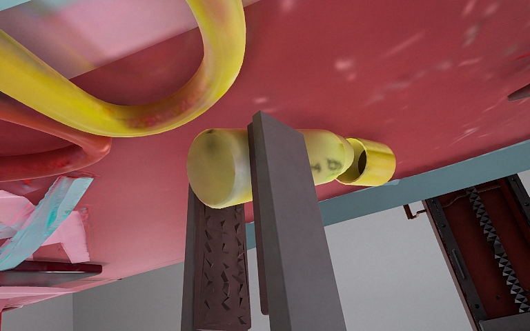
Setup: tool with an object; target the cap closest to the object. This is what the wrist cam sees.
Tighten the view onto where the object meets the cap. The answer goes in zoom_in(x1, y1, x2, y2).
zoom_in(290, 90, 410, 210)
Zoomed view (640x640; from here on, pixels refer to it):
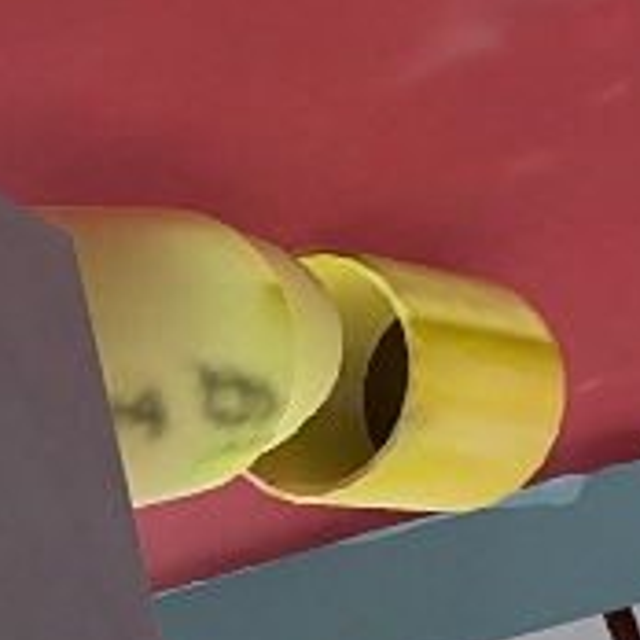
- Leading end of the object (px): (253, 341)
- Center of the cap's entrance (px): (310, 374)
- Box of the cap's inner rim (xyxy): [221, 261, 409, 487]
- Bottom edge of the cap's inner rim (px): (292, 486)
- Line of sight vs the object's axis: 27.1°
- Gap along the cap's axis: 8.5 mm
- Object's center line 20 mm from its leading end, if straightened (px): (104, 319)
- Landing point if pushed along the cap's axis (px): (310, 350)
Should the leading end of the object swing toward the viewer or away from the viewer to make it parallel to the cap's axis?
Toward
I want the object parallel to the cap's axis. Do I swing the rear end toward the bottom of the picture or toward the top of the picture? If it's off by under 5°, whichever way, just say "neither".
Up
